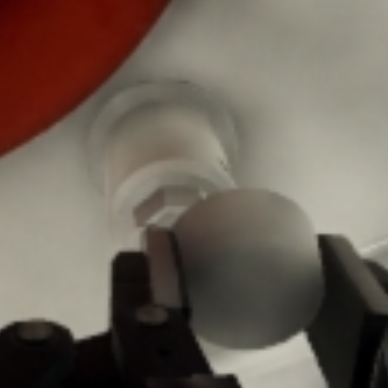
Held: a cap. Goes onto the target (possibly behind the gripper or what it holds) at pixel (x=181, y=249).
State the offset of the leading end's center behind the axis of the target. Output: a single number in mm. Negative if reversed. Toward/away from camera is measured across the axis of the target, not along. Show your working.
Leading end at (239, 251), target at (181, 249)
Gap along the axis ≈ 34.0 mm
Pushed straight on, it lands at (216, 183)
Its miss has a component of 54.5 px toward the viewer
Scale that way ≈ 3.43 px/mm
Offset = 54.5 / 3.43 = 15.9 mm
Answer: -15.9

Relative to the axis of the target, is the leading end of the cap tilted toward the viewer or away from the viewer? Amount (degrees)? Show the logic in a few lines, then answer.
If it were straight, the cap would be seen about 32° from end-on
It's seen about 38° from end-on
Its tail end leans 38 - 32 = 6° away from the viewer, so its leading end points toward the viewer
Answer: 6 degrees toward

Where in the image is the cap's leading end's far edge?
(253, 307)

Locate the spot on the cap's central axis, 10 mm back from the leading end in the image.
(246, 281)

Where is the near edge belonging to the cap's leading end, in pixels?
(224, 190)

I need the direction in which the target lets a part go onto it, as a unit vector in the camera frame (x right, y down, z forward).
[0.00, -0.46, 0.89]

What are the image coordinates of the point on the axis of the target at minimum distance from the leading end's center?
(196, 325)
